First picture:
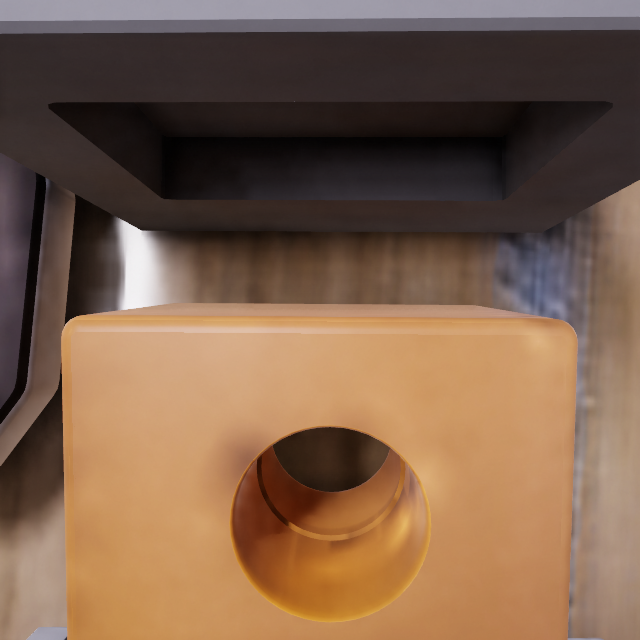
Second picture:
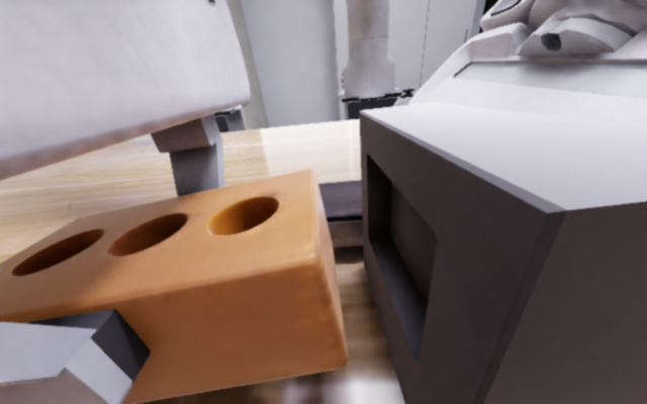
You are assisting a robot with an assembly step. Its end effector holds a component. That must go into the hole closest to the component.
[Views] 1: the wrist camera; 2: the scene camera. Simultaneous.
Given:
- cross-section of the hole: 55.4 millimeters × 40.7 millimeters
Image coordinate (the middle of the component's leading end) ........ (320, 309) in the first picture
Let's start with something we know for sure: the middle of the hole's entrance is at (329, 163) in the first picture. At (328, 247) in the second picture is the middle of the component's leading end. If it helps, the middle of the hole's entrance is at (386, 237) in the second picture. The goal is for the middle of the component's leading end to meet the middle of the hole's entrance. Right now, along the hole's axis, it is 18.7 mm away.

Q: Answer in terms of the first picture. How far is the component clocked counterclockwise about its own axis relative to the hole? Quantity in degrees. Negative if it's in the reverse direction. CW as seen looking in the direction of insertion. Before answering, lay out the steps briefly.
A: Across its leading end, its midline runs from (122, 307) to (522, 310)
Matched to the hole, that would run from (123, 307) to (523, 310)
So it's rolled about 1° clockwise
Answer: -1

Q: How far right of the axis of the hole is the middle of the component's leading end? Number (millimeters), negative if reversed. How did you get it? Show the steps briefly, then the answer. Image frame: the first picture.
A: Leading end at (320, 309), hole at (329, 163)
Gap along the axis ≈ 18.7 mm
Pushed straight in, it lands at (322, 168)
Its miss has a component of 7.0 px left
Scale that way ≈ 7.63 px/mm
Offset = 7.0 / 7.63 = 0.9 mm
Answer: -0.9

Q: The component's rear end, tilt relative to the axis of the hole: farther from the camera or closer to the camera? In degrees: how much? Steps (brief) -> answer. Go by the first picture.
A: If it were straight, the component would be seen about 87° from end-on
It's seen about 93° from end-on
Its rear end leans 93 - 87 = 6° farther from the camera, so its leading end points closer to the camera
Answer: farther, 6°
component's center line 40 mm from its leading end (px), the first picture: (319, 602)
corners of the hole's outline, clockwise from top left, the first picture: (41, 102), (619, 101), (503, 200), (163, 199)
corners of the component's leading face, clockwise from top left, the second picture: (314, 166), (332, 243), (349, 368), (319, 258)
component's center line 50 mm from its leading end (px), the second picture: (183, 276)
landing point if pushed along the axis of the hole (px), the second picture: (385, 241)

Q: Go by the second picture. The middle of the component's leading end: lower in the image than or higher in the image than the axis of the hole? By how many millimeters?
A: lower, 1.1 mm

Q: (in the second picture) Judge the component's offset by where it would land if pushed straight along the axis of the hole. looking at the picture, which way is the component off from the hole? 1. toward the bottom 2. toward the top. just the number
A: 1

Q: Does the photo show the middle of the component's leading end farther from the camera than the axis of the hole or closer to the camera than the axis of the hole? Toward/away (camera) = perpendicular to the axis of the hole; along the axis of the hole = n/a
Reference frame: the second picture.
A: farther

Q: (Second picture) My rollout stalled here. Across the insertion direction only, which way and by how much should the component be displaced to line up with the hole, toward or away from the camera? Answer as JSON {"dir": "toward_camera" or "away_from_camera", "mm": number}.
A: {"dir": "toward_camera", "mm": 2.1}
